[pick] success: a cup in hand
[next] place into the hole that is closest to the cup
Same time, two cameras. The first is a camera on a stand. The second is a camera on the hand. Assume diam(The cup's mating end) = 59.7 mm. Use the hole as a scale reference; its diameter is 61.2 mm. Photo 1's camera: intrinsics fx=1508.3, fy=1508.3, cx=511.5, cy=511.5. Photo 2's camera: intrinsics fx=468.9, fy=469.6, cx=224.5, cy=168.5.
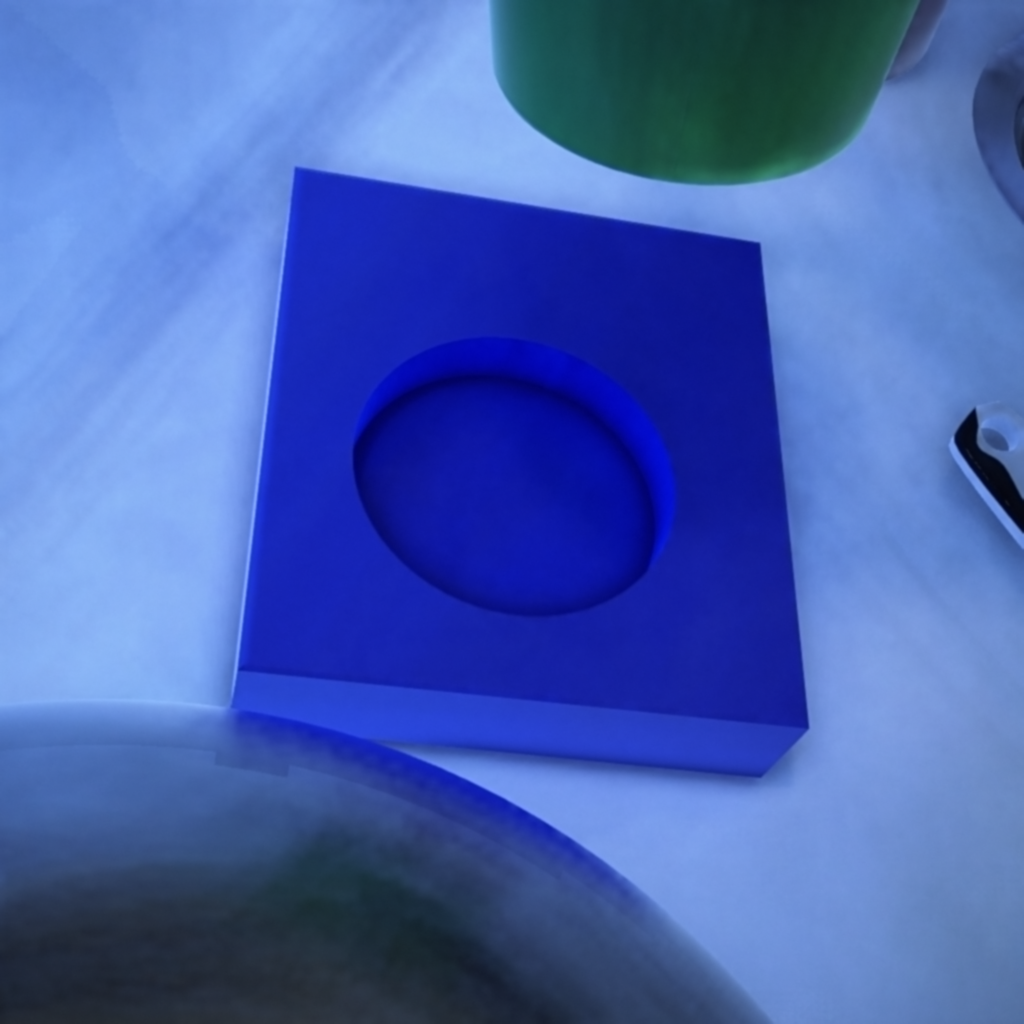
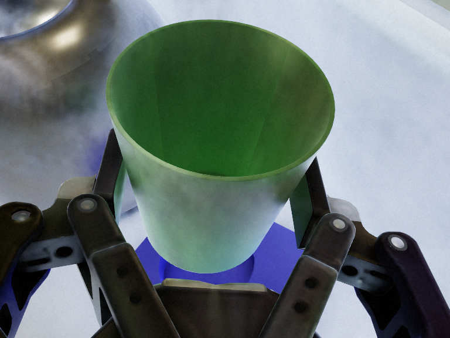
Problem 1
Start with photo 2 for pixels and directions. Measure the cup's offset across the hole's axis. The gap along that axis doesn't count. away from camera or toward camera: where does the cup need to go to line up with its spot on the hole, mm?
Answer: away from camera, 21.8 mm
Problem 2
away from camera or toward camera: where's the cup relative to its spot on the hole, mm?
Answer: toward camera, 21.8 mm
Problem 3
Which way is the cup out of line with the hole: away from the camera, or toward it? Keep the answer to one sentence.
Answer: It is out of line toward the camera.
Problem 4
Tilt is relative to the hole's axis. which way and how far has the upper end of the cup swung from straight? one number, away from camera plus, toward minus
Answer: -5.3°
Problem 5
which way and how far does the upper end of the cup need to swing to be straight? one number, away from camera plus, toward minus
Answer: +5.3°
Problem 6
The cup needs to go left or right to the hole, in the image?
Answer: Left
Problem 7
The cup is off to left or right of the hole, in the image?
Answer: Right
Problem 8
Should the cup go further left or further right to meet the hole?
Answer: left
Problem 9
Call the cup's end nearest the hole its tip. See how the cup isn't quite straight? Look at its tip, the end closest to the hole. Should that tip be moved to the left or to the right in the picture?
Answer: Right
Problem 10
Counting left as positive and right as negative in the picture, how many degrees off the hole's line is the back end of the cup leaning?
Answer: -13.6°
